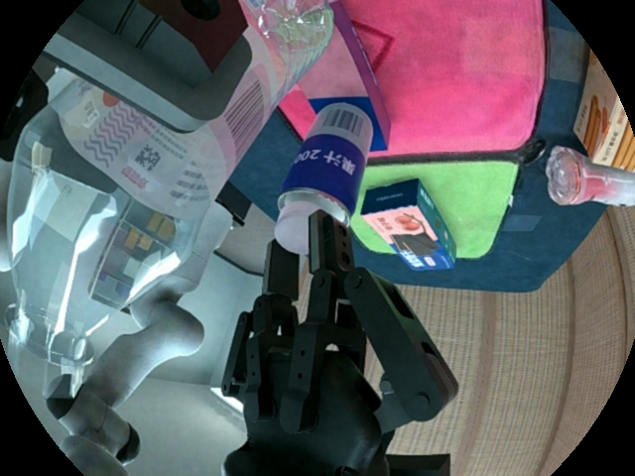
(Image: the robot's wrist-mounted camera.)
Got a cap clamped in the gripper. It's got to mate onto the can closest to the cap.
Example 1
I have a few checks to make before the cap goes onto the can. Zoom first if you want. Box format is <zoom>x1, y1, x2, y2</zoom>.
<zoom>250, 140, 380, 270</zoom>
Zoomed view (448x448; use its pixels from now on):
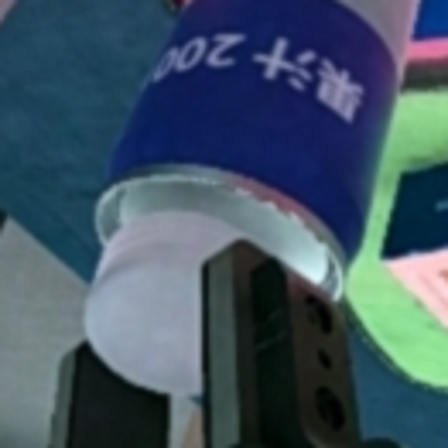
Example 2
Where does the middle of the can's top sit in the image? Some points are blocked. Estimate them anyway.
(220, 247)
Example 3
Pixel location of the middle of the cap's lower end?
(185, 281)
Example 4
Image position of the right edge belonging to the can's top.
(323, 284)
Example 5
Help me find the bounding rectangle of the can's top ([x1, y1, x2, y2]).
[116, 178, 327, 303]
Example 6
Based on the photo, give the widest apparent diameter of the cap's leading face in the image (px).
174 px
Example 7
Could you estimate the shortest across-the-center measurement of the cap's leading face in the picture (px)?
130 px
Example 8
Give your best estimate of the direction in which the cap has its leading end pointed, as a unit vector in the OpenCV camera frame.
[0.11, -0.70, 0.70]
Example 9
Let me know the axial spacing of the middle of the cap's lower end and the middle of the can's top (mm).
11.2 mm
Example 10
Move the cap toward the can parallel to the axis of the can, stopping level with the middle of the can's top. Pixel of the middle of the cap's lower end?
(203, 232)
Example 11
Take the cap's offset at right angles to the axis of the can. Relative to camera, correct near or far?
Far
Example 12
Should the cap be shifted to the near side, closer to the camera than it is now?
No
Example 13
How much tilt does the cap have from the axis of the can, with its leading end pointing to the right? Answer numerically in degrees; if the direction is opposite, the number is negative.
-5
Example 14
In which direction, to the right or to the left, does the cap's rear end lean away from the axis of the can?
Right
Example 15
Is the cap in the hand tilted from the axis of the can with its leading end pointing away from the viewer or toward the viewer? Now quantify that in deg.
Away, 22°
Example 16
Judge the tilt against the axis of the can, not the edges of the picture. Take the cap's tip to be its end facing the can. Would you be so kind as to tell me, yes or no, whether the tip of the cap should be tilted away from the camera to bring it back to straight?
No
